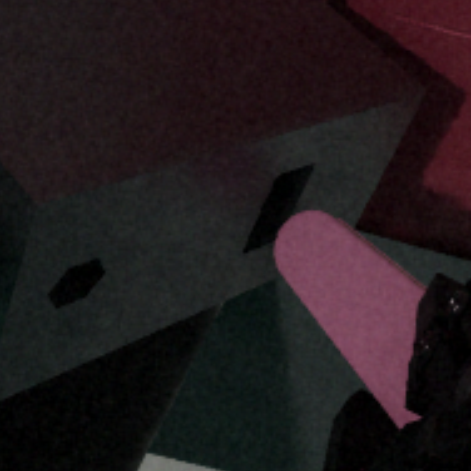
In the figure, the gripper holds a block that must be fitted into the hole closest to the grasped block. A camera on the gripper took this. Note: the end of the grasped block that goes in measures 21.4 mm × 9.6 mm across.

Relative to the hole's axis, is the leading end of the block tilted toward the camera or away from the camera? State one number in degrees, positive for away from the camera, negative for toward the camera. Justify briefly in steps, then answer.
Leading end at (293, 226)
30 mm back along its center line: (382, 319)
If it were straight, that would be at (385, 319)
The difference has a component of 2.4 px toward the camera
At about 1.28 px/mm, that's 2.4 / 1.28 = 1.9 mm
Its rear end leans asin(1.9 / 30) = 4° that way, so its leading end points away from the camera
Final answer: 4

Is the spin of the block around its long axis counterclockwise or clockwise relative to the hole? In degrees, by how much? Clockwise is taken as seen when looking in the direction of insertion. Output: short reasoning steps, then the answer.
Across its leading end, its midline runs from (279, 241) to (307, 210)
Matched to the hole, that would run from (286, 241) to (300, 210)
So it's rolled about 31° clockwise
Final answer: clockwise, 31°

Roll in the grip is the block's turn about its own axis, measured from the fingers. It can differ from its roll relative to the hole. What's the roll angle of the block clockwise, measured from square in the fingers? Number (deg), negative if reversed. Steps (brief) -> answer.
Across its leading end, its midline runs from (279, 241) to (307, 210)
Square in the fingers, that would run from (283, 242) to (303, 209)
So it's rolled about 19° clockwise
Final answer: 19

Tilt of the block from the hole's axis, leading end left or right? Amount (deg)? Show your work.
Leading end at (293, 226)
30 mm back along its center line: (382, 319)
If it were straight, that would be at (385, 319)
The difference has a component of 2.7 px left
At about 4.81 px/mm, that's 2.7 / 4.81 = 0.6 mm
Its rear end leans asin(0.6 / 30) = 1° that way, so its leading end points right
Final answer: right, 1°
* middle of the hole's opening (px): (278, 209)
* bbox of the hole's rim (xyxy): [240, 162, 316, 254]
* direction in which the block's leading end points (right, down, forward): [-0.65, -0.62, 0.43]

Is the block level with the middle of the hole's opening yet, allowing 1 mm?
no
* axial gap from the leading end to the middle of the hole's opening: 5.9 mm
